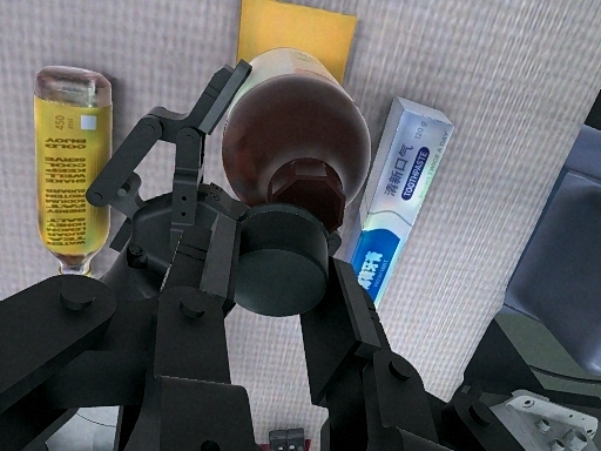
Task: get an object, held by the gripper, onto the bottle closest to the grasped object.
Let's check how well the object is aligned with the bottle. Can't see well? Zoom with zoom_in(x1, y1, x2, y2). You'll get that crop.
zoom_in(180, 100, 410, 330)
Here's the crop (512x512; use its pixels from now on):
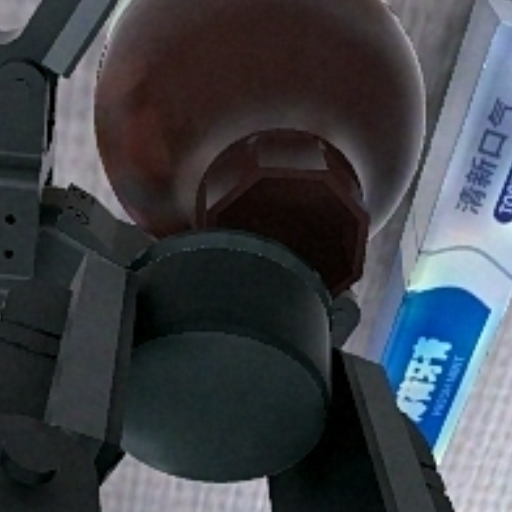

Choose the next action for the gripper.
Swing the object's tail end 7.9 degrees right and 12.0 degrees towards the camera, pivoting on its leading end. Move the object 9.9 mm right and 6.7 mm towards the camera. Then push it straight on.

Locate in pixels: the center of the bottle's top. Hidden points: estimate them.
(286, 244)

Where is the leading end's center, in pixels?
(222, 315)

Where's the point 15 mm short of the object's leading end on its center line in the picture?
(213, 398)

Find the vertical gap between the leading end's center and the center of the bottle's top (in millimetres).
5.1 mm

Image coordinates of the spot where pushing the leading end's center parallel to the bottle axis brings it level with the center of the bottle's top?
(221, 296)

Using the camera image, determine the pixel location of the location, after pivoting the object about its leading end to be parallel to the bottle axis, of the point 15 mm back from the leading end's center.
(227, 377)
